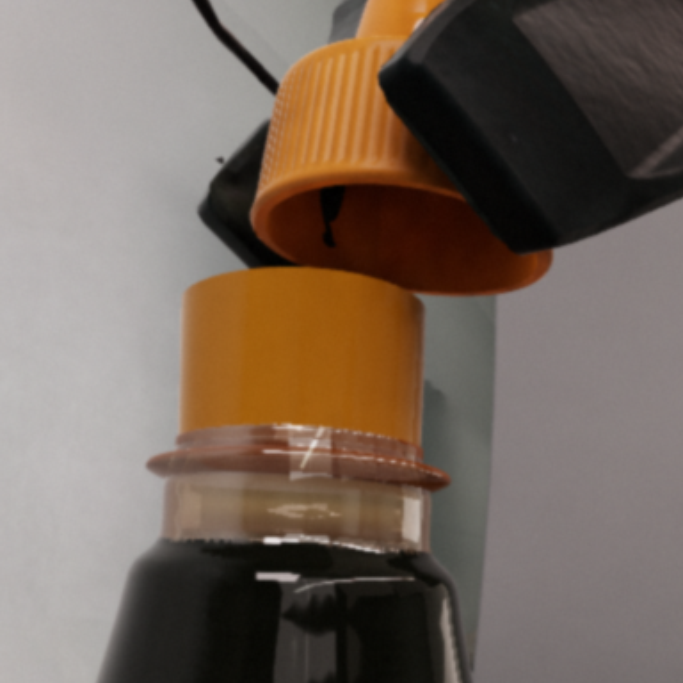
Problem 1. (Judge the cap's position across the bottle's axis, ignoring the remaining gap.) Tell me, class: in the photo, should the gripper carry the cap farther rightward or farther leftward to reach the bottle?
It should carry it farther leftward.

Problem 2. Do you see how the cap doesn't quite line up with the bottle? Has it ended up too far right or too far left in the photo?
It's ended up too far right.

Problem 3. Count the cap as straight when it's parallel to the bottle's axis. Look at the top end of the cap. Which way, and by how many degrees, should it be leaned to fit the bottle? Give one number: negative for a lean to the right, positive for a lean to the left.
+5°

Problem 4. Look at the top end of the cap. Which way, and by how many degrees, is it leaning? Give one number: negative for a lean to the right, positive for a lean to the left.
-5°

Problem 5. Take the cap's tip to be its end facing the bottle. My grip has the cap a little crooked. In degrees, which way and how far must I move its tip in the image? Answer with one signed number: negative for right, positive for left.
-5°

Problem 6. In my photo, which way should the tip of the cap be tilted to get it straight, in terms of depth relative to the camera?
Away from the camera

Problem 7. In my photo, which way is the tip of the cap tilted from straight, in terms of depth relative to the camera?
Toward the camera

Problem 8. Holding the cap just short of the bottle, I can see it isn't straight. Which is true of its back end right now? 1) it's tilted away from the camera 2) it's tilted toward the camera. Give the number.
1
